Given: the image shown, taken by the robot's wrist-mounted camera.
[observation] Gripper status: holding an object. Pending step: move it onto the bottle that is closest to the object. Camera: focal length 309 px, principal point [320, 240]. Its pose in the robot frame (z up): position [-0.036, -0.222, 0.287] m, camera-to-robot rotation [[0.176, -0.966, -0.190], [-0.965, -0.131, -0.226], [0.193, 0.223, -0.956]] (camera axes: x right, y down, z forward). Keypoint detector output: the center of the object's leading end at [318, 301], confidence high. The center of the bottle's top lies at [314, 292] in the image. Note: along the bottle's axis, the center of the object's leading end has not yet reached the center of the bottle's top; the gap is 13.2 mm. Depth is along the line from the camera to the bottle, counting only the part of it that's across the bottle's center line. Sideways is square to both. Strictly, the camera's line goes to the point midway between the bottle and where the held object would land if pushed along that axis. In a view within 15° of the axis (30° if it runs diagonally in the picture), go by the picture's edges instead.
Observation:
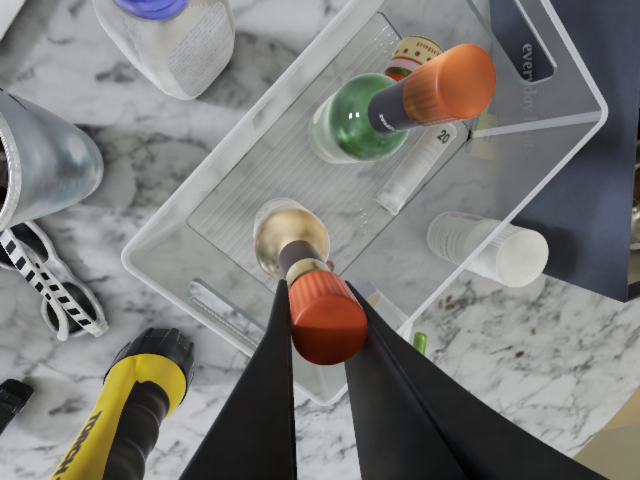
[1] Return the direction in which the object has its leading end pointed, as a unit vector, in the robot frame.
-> [0.00, -0.01, -1.00]
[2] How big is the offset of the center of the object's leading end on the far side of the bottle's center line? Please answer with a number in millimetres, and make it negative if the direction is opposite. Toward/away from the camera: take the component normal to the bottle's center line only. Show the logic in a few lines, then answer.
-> Leading end at [318, 301], bottle at [314, 292]
Gap along the axis ≈ 13.2 mm
Pushed straight on, it lands at [312, 288]
Its miss has a component of 5.0 px towards the camera
Scale that way ≈ 2.27 px/mm
Offset = 5.0 / 2.27 = 2.2 mm
Final answer: -2.2
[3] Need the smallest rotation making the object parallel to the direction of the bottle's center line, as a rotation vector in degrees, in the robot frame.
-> [1, 0, 0]
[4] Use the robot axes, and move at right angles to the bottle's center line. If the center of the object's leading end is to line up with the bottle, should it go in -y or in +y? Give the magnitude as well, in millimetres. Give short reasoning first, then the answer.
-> Move right ≈ 0.0 mm, along [0.54, -0.84, 0.00]
Move away from the camera ≈ 2.2 mm, along [-0.84, -0.54, 0.00]
y: 0.0 × -0.84 + 2.2 × -0.54 = -1.2 mm
Final answer: -y, 1.2 mm
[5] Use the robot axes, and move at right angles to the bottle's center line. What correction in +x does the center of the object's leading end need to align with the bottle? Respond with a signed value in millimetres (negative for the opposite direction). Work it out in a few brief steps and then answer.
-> Move right ≈ 0.0 mm, along [0.54, -0.84, 0.00]
Move away from the camera ≈ 2.2 mm, along [-0.84, -0.54, 0.00]
x: 0.0 × 0.54 + 2.2 × -0.84 = -1.8 mm
Final answer: -1.8
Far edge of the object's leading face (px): [330, 328]
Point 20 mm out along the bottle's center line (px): [324, 315]
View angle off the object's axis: 26 deg
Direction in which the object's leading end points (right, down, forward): [-0.18, -0.22, 0.96]
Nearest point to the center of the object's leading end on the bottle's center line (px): [320, 306]
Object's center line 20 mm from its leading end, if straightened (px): [331, 329]
